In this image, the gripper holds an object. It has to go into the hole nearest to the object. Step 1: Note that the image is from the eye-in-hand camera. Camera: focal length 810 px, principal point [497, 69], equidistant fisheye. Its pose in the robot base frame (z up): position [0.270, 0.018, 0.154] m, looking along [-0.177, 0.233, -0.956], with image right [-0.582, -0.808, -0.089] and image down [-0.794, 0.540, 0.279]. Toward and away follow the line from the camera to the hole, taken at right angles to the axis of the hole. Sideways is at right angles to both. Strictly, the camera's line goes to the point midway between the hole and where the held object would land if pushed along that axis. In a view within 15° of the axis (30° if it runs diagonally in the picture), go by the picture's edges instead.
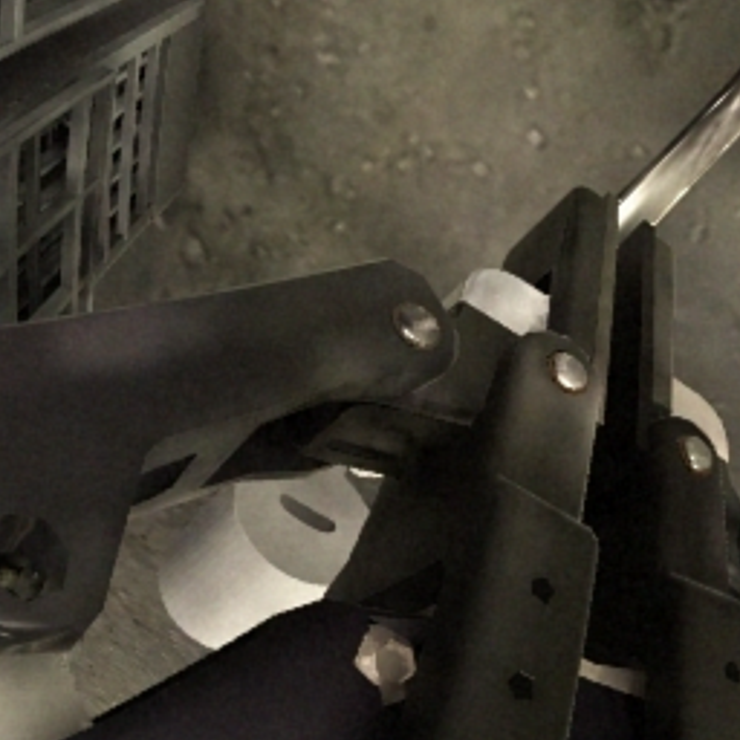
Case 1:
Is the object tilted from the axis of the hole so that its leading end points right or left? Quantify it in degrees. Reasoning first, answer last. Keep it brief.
Leading end at [355, 471]
50 mm back along its center line: [507, 330]
If it were straight, that would be at [504, 326]
The difference has a component of 4.8 px right
At about 5.67 px/mm, that's 4.8 / 5.67 = 0.8 mm
Its rear end leans asin(0.8 / 50) = 1° that way, so its leading end points left
Answer: Left, 1°
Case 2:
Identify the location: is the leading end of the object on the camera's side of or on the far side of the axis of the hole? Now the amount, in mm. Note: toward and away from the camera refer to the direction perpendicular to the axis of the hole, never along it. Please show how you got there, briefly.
Leading end at [355, 471], hole at [307, 515]
Gap along the axis ≈ 17.2 mm
Pushed straight in, it lands at [315, 507]
Its miss has a component of 11.7 px away from the camera
Scale that way ≈ 3.28 px/mm
Offset = 11.7 / 3.28 = 3.6 mm
Answer: Far side, 3.6 mm
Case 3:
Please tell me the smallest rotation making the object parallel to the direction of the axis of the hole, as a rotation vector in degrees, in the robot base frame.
[0, 0, 1]
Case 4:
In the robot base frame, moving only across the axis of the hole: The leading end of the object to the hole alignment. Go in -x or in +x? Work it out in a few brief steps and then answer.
Move right ≈ -0.1 mm, along [-0.90, -0.27, 0.33]
Move away from the camera ≈ -3.6 mm, along [-0.32, -0.10, -0.94]
x: -0.1 × -0.9 + -3.6 × -0.32 = 1.2 mm
Answer: +x
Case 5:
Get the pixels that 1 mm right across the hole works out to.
4.6
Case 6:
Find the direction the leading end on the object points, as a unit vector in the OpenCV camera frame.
[-0.62, 0.74, 0.28]
